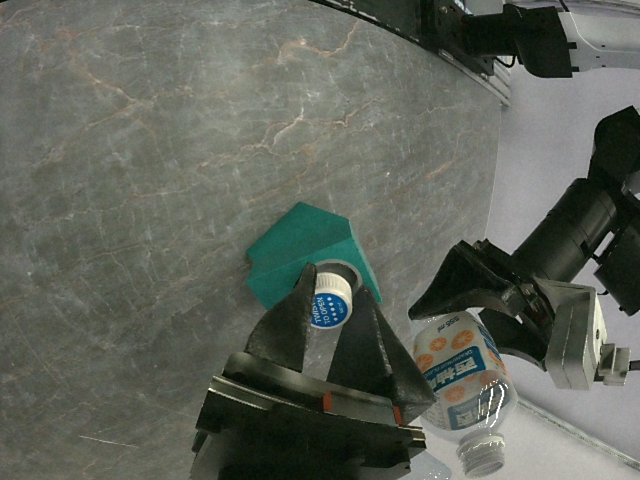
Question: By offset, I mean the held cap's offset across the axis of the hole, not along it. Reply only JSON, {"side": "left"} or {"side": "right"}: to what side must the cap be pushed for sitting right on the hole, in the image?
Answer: {"side": "right"}

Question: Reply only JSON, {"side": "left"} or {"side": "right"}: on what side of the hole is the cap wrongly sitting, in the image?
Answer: {"side": "left"}

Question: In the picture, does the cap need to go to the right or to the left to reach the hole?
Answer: It needs to go to the right.

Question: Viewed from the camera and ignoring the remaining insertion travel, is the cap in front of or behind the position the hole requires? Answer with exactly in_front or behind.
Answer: in_front

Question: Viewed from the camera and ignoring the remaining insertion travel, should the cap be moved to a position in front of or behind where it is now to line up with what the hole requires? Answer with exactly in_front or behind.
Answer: behind
